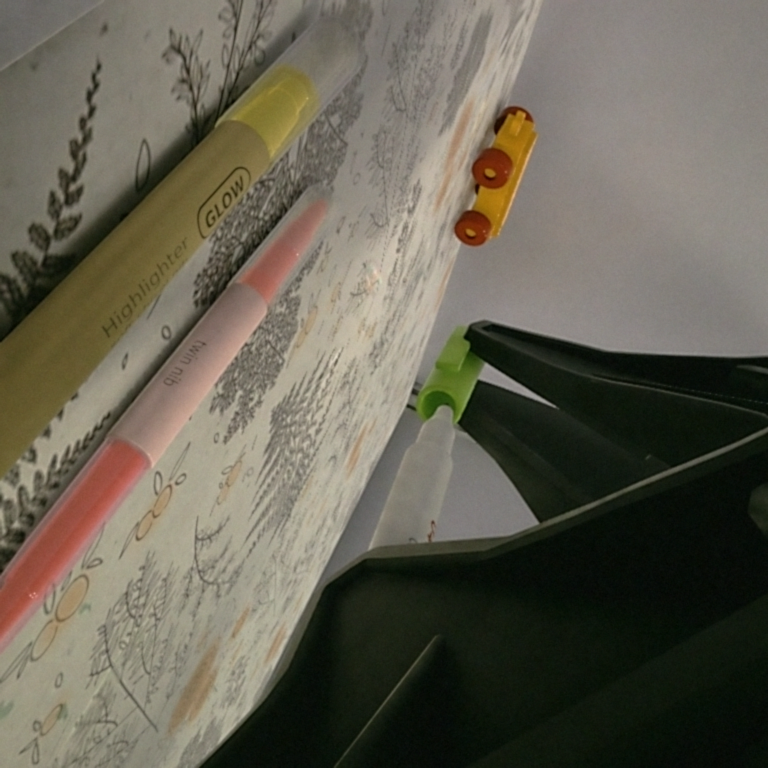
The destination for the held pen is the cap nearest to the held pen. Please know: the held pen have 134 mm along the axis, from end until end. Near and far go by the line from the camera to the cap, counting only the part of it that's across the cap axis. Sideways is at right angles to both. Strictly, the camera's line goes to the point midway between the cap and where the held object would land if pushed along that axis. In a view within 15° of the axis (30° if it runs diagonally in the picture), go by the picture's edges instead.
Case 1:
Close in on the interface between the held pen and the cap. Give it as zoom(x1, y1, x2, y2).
zoom(370, 340, 520, 490)
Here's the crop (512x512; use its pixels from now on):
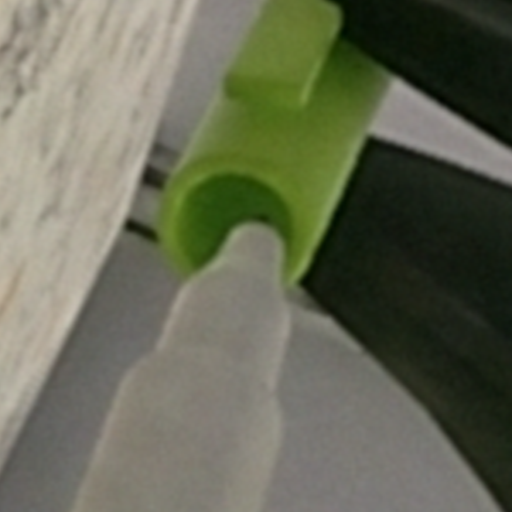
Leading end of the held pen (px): (265, 218)
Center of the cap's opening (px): (234, 229)
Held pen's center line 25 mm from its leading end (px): (195, 430)
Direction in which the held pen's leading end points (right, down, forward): [0.24, -0.48, 0.84]
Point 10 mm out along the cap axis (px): (204, 287)
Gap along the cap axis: 2.8 mm
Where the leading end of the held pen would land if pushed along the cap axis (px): (272, 202)
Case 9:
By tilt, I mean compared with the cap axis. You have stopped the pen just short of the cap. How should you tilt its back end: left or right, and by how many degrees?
Left, 4°
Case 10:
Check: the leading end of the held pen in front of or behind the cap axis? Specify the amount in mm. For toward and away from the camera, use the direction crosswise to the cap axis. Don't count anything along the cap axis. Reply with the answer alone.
In front, 3.1 mm
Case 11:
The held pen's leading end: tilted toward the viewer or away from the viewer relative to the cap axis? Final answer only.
Toward
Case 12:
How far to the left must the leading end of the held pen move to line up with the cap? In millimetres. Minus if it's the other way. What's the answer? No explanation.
1.5
